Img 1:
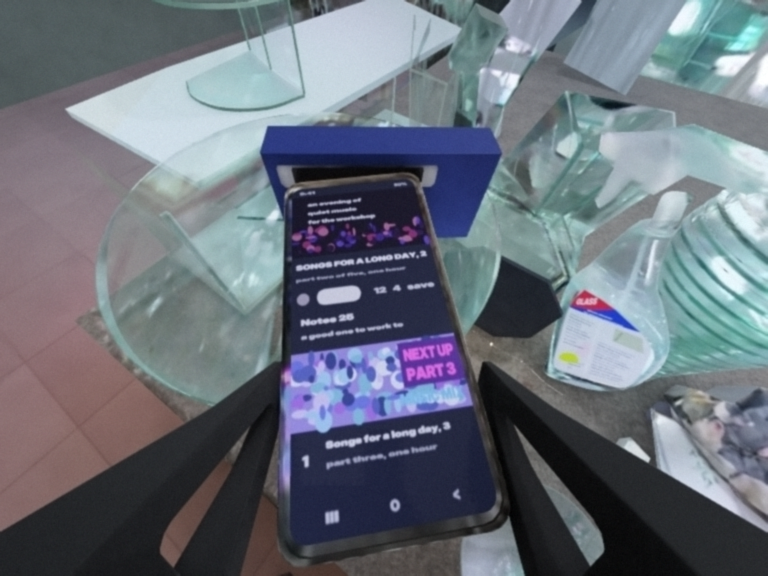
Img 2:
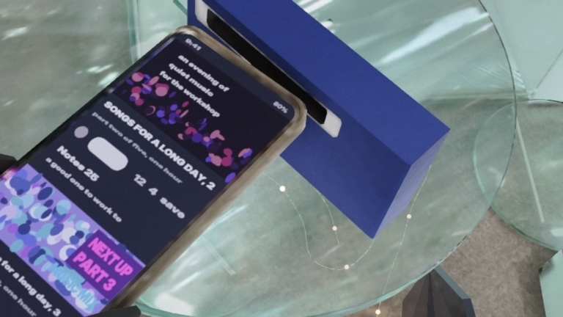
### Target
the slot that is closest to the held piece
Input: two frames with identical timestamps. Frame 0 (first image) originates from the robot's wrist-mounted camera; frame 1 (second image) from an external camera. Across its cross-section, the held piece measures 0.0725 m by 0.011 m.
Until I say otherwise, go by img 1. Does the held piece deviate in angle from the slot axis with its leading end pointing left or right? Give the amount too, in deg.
Left, 5 deg
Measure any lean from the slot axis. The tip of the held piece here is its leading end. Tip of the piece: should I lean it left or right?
Right.
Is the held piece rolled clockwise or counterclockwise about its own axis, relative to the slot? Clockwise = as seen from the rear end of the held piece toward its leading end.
Counterclockwise
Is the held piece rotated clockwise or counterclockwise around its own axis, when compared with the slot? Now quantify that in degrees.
Counterclockwise, 2 deg
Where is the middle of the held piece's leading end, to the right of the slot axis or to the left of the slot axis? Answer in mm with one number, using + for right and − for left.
-3.3
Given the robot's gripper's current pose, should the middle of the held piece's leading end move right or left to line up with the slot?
Right
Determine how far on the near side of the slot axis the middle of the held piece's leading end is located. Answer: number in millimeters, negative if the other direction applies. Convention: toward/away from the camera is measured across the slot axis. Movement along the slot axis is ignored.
-0.6
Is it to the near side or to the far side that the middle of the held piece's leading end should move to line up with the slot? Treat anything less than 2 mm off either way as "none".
none
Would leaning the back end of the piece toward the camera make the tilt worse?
No
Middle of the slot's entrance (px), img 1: [359, 176]
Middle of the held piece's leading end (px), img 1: [353, 184]
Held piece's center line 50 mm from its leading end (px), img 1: [362, 259]
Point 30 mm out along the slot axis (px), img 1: [359, 214]
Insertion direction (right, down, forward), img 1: [-0.06, -0.85, 0.53]
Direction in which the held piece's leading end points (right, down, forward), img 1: [-0.14, -0.88, 0.45]
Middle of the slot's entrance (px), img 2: [264, 65]
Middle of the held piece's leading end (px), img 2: [248, 69]
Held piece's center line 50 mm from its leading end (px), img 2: [167, 144]
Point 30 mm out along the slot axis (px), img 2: [212, 102]
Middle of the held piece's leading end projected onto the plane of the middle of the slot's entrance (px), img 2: [258, 62]
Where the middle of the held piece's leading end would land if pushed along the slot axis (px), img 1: [353, 177]
